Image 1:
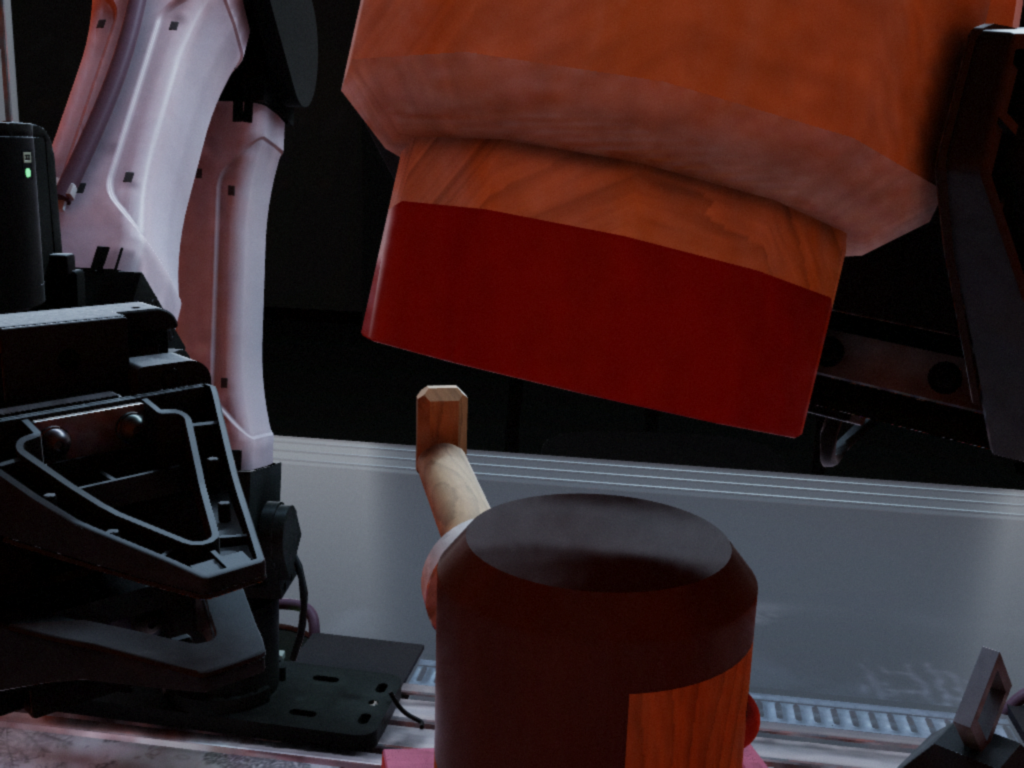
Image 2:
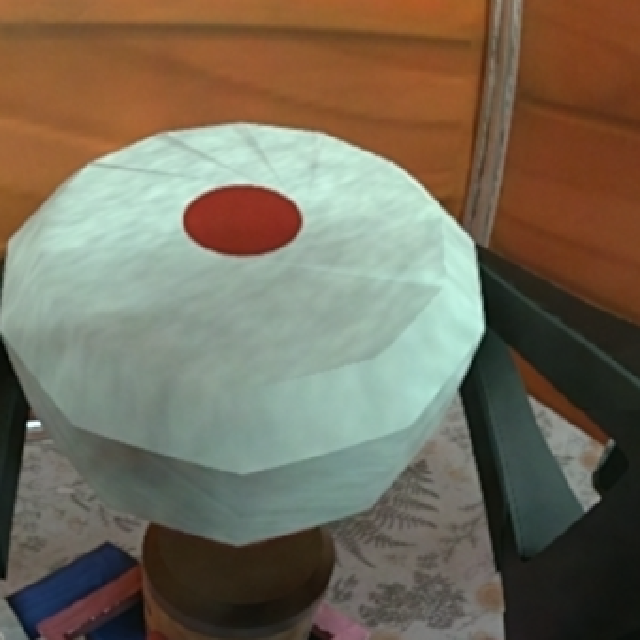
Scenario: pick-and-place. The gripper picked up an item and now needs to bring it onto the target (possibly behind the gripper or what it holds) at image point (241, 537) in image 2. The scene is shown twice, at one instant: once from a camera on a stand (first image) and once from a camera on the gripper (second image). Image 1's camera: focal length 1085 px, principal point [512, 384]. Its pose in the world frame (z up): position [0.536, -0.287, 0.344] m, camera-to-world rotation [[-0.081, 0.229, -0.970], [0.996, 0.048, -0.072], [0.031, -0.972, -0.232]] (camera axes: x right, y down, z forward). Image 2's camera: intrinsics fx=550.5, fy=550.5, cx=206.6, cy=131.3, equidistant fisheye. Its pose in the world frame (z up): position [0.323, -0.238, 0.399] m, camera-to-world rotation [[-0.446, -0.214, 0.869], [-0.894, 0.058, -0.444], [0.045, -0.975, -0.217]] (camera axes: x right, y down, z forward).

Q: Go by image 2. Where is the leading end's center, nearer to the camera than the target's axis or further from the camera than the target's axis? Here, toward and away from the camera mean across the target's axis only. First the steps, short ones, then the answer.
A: Image 2: leading end at [238, 431], target at [241, 537]
Image 1: leading end at [579, 385], target at [597, 537]
Let g be the gap along the axis, d the offset away from image 2's camera, and s the offset to the right in image 2
s ≈ -3.8 mm
In image 2 it looks 24.1 mm out along the axis: 0.58 g + 0.81 d + 0.02 s = 24.1
In image 1 it looks 19.1 mm out along the axis: 0.93 g - 0.3 d + 0.2 s = 19.1
Solving: g = 25.2 mm, d = 11.8 mm
Answer: further

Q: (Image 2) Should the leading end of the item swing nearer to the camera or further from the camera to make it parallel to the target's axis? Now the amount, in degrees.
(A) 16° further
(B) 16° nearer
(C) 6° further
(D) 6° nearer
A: B

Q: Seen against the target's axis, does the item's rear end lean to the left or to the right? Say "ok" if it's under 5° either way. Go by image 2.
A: ok

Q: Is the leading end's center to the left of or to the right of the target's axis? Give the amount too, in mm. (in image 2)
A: 3.8 mm left

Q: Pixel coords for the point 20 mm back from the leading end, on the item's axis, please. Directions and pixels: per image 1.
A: [615, 232]

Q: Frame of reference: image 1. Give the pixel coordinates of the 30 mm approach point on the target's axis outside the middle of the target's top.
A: [608, 332]

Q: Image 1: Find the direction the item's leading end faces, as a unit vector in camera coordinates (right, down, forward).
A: [-0.22, 0.97, 0.04]

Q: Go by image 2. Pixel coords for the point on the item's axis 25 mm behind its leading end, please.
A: [239, 364]

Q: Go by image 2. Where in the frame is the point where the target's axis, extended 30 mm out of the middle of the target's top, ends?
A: [253, 454]

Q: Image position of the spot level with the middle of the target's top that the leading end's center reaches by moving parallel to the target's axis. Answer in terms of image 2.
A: [230, 499]

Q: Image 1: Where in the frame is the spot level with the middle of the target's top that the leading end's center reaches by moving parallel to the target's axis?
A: [571, 568]

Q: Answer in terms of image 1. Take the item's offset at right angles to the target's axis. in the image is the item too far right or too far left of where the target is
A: too far left
